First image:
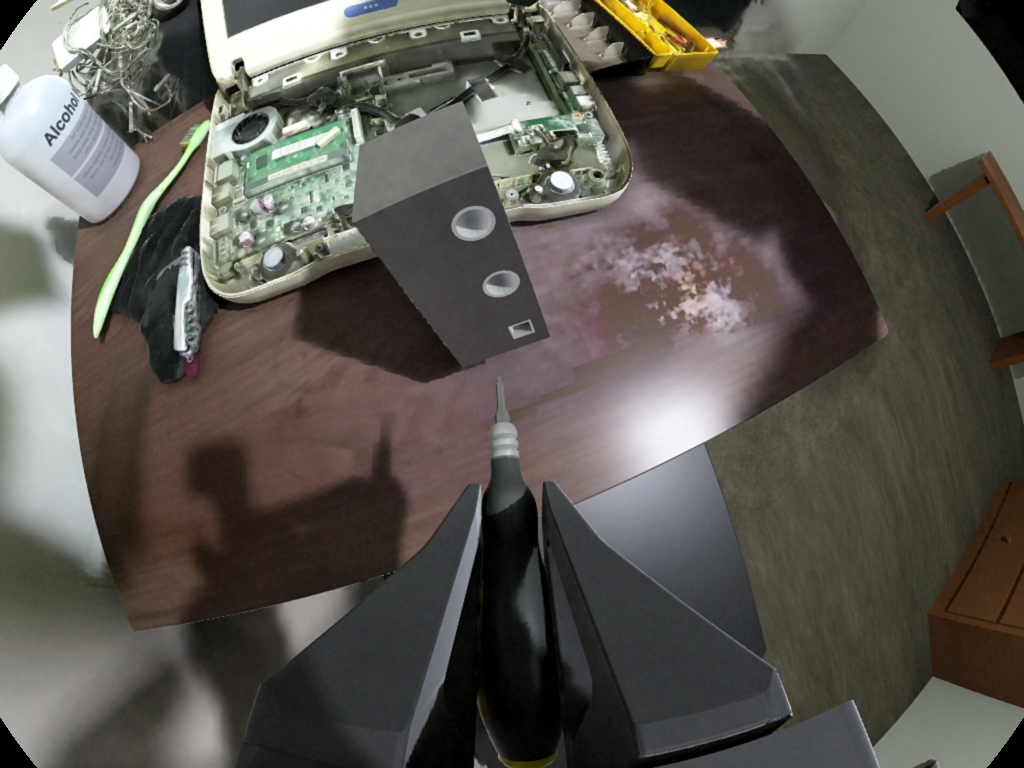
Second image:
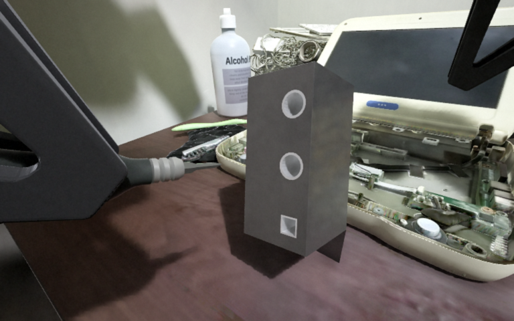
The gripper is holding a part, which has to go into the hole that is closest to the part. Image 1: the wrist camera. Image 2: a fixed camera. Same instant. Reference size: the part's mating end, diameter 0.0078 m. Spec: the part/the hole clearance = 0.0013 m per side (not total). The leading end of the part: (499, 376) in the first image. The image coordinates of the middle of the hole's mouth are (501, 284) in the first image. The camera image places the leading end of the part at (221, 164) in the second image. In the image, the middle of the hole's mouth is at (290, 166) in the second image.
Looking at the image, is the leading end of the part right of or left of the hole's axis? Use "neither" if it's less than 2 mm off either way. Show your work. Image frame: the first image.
Leading end at (499, 376), hole at (501, 284)
Gap along the axis ≈ 35.0 mm
Pushed straight in, it lands at (477, 289)
Its miss has a component of 24.0 px left
Scale that way ≈ 2.98 px/mm
Offset = 24.0 / 2.98 = 8.1 mm
Final answer: Left
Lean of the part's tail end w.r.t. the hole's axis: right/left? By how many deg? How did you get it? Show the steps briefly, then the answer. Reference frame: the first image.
Leading end at (499, 376)
50 mm back along its center line: (511, 554)
If it were straight, that would be at (542, 548)
The difference has a component of 32.1 px left
At about 4.01 px/mm, that's 32.1 / 4.01 = 8.0 mm
Its tail end leans asin(8.0 / 50) = 9° that way, so its leading end points right
Final answer: Left, 9°
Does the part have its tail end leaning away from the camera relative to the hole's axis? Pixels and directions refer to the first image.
Yes
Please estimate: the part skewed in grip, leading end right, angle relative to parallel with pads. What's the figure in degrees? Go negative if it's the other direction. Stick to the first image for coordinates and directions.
-3
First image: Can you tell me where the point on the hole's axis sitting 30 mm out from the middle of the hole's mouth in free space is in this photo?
(522, 356)
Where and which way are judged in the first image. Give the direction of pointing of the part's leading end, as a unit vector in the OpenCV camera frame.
[-0.07, -0.91, 0.41]
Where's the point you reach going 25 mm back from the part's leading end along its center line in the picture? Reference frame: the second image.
(148, 171)
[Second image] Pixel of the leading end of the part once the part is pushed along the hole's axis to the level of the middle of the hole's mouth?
(277, 161)
